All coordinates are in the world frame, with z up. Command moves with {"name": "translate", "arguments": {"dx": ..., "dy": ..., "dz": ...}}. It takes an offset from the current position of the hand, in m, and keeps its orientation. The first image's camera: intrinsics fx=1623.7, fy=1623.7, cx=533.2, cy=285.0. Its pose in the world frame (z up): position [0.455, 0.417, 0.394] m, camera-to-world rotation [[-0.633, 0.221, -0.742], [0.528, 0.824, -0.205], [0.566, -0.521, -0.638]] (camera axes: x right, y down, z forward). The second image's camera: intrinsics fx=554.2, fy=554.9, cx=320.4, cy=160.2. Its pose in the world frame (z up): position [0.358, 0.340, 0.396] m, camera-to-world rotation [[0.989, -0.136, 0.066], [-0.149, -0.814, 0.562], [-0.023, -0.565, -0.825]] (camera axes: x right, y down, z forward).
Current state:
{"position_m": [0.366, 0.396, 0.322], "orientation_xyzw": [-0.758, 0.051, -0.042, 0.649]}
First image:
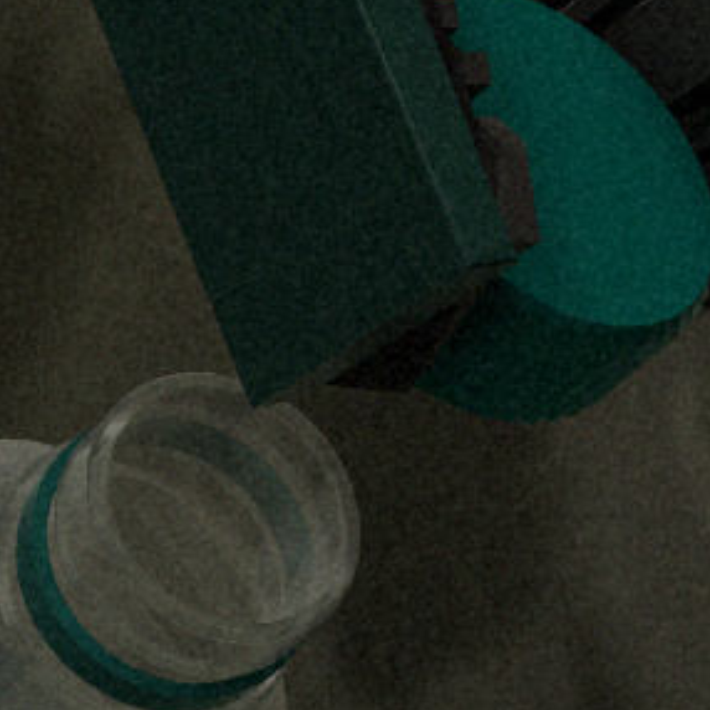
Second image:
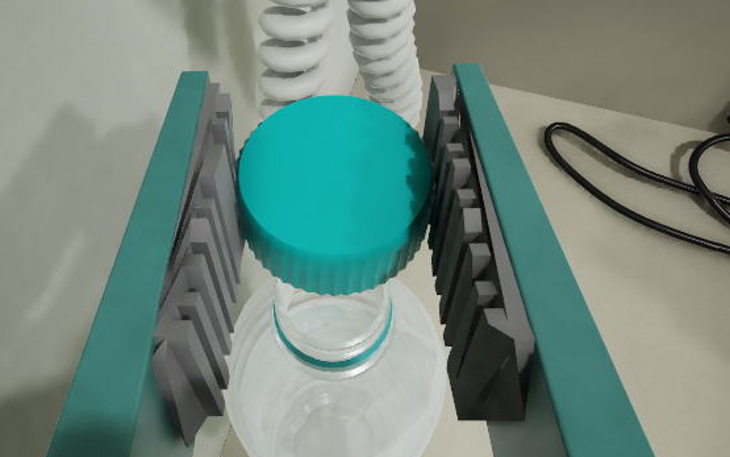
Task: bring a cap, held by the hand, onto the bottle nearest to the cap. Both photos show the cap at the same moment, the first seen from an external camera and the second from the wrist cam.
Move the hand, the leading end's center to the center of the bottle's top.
{"name": "translate", "arguments": {"dx": 0.000, "dy": 0.002, "dz": -0.042}}
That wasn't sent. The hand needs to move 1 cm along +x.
{"name": "translate", "arguments": {"dx": 0.010, "dy": 0.000, "dz": 0.000}}
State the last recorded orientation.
[-0.758, 0.051, -0.042, 0.649]
